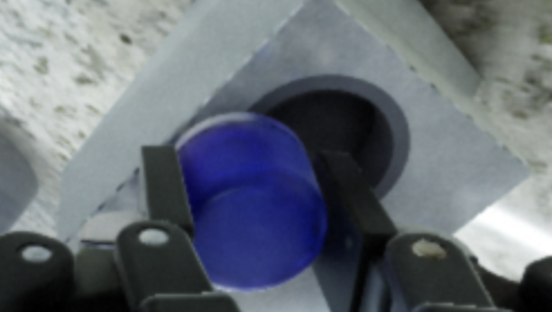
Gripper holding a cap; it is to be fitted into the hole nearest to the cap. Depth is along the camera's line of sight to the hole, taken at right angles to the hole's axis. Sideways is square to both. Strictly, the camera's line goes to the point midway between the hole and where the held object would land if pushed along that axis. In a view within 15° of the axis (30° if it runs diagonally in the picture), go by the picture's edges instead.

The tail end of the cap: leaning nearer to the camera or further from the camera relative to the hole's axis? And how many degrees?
1.4° nearer
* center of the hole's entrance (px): (316, 156)
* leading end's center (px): (235, 174)
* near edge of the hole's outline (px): (296, 94)
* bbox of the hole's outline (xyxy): [240, 89, 393, 217]
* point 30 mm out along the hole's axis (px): (353, 243)
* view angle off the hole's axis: 34.8°
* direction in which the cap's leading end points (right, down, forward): [0.05, -0.52, 0.85]
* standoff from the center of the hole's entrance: 1.8 mm
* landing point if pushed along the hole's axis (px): (234, 170)
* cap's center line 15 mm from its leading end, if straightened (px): (246, 215)
